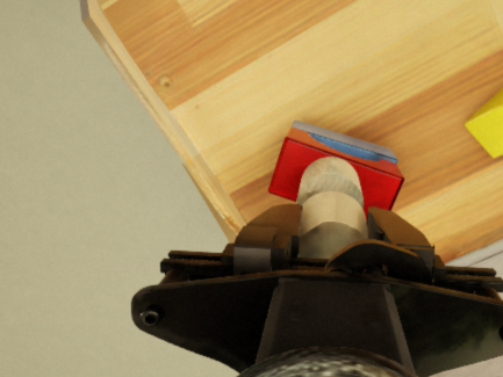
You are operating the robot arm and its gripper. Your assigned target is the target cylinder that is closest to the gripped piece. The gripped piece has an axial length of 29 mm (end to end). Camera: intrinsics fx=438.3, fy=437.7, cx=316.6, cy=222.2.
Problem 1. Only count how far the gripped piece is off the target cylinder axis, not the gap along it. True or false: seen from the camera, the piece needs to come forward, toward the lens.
True
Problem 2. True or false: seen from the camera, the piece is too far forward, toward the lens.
False
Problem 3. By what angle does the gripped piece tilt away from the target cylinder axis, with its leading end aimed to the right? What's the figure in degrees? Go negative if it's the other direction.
0
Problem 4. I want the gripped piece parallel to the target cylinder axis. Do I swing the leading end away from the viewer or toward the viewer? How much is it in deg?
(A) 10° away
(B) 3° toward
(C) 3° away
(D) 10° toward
C
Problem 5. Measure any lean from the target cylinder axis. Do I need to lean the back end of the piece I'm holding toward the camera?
Yes.
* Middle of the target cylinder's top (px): (330, 205)
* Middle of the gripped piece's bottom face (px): (331, 223)
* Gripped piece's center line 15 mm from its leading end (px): (331, 239)
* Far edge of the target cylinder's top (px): (330, 237)
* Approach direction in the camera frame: [0.03, -0.36, 0.93]
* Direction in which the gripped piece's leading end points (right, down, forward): [0.03, -0.41, 0.91]
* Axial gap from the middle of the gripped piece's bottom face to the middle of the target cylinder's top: 7 mm
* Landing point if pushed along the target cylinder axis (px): (331, 217)
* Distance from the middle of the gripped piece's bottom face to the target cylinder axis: 5 mm
